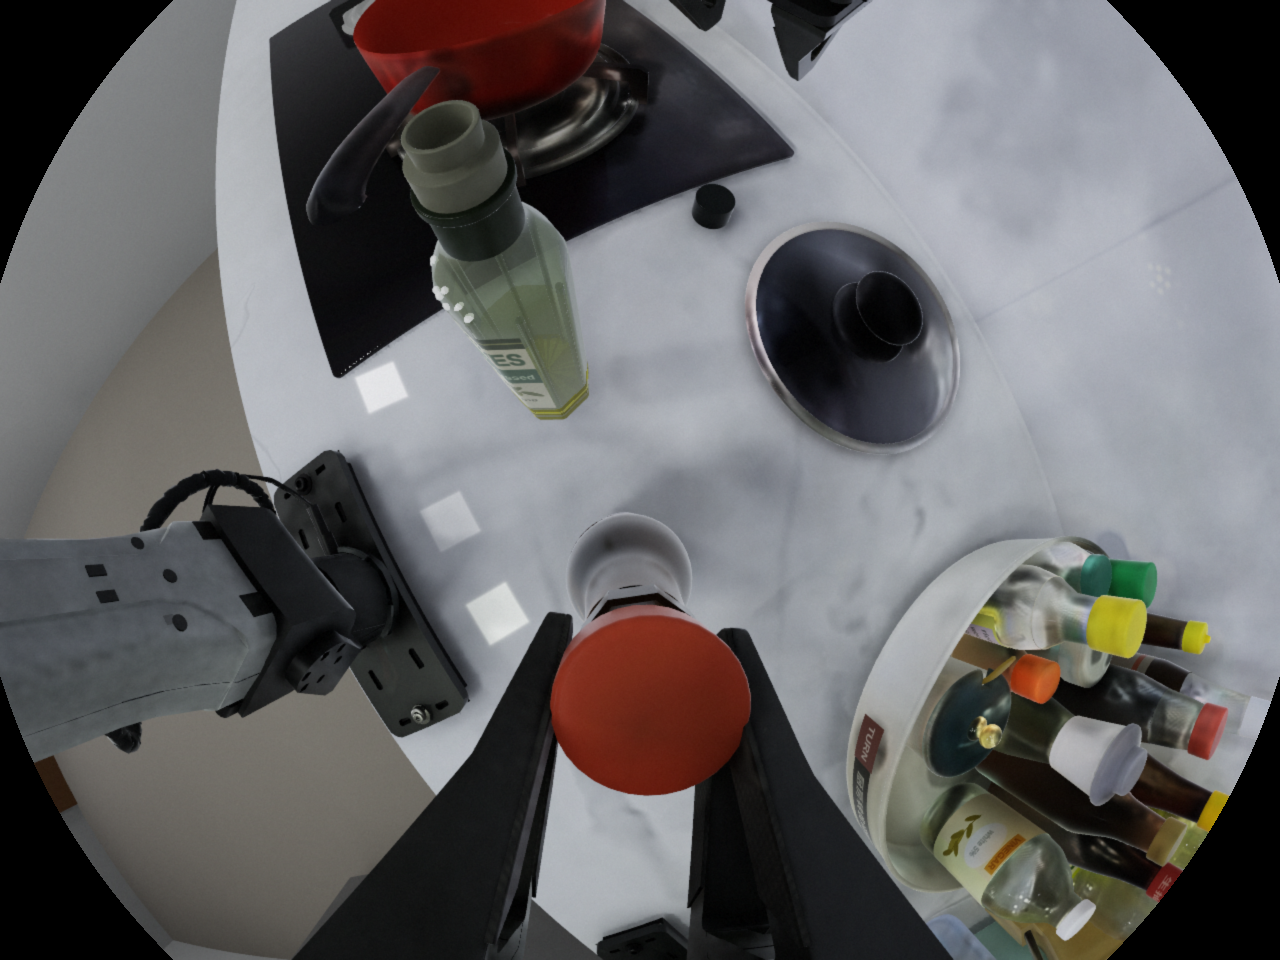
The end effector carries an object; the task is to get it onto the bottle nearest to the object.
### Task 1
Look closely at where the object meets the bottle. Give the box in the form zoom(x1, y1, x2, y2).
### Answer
zoom(500, 520, 750, 770)
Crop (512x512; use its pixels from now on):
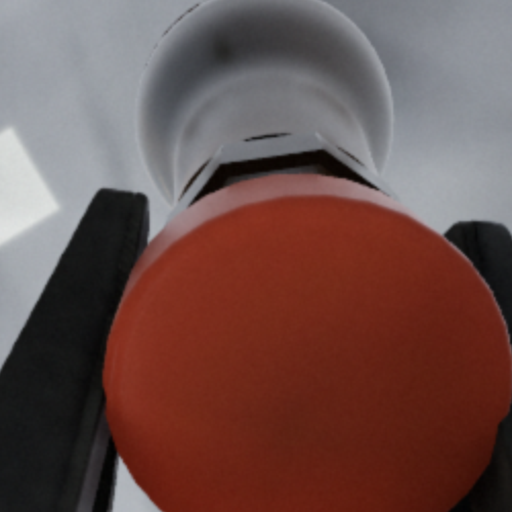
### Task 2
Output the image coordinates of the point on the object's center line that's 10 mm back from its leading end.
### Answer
[309, 380]
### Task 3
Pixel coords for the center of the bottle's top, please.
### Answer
[289, 272]
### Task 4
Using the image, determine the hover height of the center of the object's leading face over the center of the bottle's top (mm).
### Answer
11.0 mm
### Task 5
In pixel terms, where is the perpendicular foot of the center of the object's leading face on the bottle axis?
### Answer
[296, 311]
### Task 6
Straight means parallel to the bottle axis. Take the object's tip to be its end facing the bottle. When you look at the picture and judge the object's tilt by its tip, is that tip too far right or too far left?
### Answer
The tip is too far left.
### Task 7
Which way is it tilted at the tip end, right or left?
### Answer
left
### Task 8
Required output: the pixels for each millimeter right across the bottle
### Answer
10.5
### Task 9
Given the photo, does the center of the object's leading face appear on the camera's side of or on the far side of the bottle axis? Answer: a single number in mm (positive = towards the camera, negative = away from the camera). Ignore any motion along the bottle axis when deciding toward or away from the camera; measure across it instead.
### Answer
-2.7
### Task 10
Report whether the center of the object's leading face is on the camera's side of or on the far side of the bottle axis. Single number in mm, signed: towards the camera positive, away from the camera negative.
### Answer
-2.7
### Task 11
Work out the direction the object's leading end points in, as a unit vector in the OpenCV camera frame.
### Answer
[-0.09, 0.12, 0.99]
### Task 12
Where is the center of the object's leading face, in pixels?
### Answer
[296, 340]
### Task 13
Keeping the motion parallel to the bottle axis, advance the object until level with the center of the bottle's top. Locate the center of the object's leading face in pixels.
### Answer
[289, 298]
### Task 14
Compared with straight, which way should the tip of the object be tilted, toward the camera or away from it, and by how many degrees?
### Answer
Toward the camera, 3°
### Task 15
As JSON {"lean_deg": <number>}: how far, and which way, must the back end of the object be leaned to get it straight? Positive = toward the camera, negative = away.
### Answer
{"lean_deg": -3}
